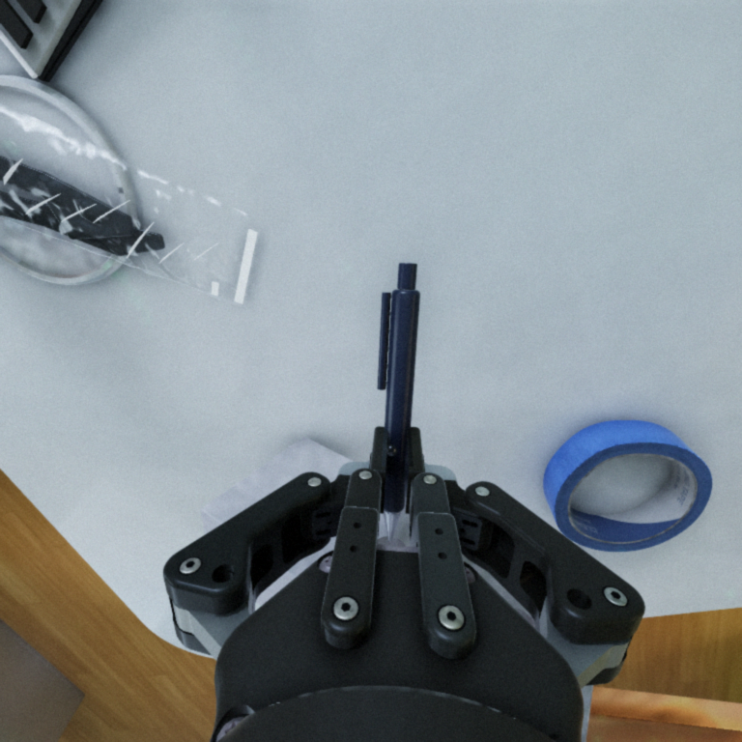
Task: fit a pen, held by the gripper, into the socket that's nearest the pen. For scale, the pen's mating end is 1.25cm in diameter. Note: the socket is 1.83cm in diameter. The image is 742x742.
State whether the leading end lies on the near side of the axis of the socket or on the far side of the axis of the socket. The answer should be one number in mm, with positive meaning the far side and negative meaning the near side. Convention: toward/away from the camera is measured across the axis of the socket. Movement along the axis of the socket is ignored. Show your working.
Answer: Leading end at (390, 540), socket at (390, 550)
Gap along the axis ≈ 4.3 mm
Pushed straight in, it lands at (389, 546)
Its miss has a component of 4.5 px to the far side
Scale that way ≈ 1.63 px/mm
Offset = 4.5 / 1.63 = 2.8 mm
Answer: 2.8
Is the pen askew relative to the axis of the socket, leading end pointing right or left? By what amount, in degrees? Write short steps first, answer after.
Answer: Leading end at (390, 540)
50 mm back along its center line: (395, 451)
If it were straight, that would be at (399, 464)
The difference has a component of 5.9 px left
At about 2.14 px/mm, that's 5.9 / 2.14 = 2.8 mm
Its rear end leans asin(2.8 / 50) = 3° that way, so its leading end points right
Answer: right, 3 deg
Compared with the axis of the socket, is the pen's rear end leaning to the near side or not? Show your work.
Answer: If it were straight, the pen would be seen about 40° from end-on
It's seen about 53° from end-on
Its rear end leans 53 - 40 = 13° to the far side, so its leading end points to the near side
Answer: no
